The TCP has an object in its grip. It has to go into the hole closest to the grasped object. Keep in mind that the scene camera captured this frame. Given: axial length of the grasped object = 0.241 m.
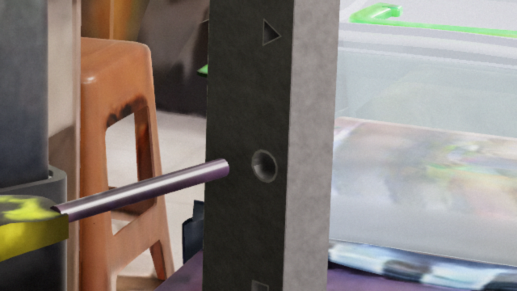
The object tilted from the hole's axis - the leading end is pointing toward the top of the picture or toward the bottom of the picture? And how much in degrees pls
Up, 1 degree
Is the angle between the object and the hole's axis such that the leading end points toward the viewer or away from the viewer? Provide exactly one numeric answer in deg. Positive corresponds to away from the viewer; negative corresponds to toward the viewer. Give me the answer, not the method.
0
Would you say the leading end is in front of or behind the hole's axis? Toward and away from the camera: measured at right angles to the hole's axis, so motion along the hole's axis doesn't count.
Behind
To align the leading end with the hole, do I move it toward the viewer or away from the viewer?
Toward
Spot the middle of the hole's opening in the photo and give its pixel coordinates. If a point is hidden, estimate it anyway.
(264, 166)
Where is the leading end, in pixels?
(222, 167)
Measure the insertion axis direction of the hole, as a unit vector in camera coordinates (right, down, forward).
[0.66, -0.19, 0.72]
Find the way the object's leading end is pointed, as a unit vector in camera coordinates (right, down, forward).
[0.65, -0.20, 0.73]
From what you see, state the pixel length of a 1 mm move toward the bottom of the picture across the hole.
2.4
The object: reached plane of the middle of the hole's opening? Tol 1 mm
No
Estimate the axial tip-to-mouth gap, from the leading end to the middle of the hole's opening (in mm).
18.2 mm
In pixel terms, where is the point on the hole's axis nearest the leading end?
(235, 175)
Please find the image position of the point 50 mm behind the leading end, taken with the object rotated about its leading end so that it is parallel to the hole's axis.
(136, 192)
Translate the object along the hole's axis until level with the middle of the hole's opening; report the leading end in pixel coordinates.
(251, 158)
